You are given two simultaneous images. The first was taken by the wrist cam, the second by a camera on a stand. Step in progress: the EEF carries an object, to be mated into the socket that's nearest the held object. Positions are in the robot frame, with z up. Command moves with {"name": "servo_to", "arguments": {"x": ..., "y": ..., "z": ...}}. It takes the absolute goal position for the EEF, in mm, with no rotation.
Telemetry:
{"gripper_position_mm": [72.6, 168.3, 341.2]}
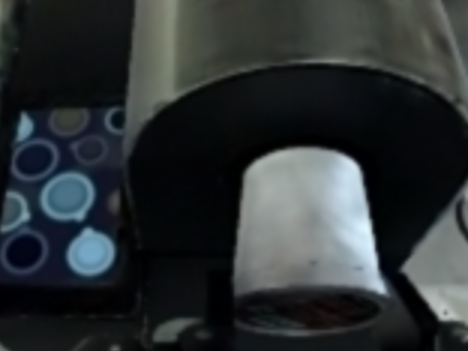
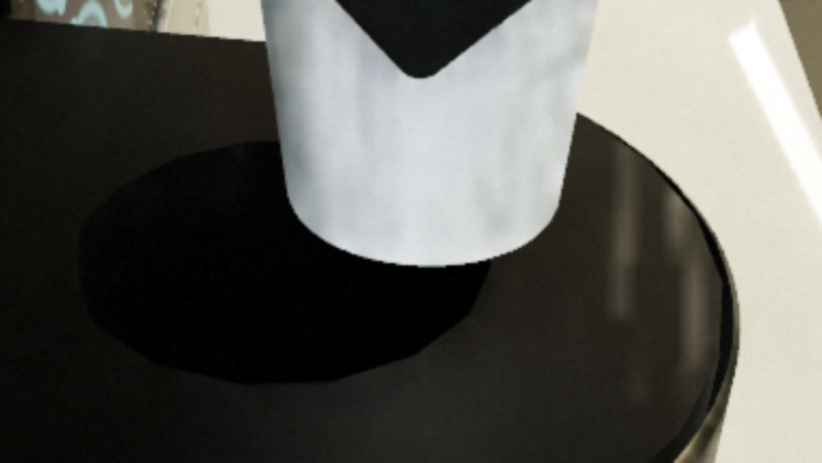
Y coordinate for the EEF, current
168.3 mm
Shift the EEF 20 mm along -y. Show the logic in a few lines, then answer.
Now at [72.6, 168.3, 341.2]
Move by [0.0, -20.0, 0.0]
x: 72.6 + 0.0 = 72.6
y: 168.3 - 20.0 = 148.3
z: 341.2 + 0.0 = 341.2
Final answer: {"name": "servo_to", "arguments": {"x": 72.6, "y": 148.3, "z": 341.2}}
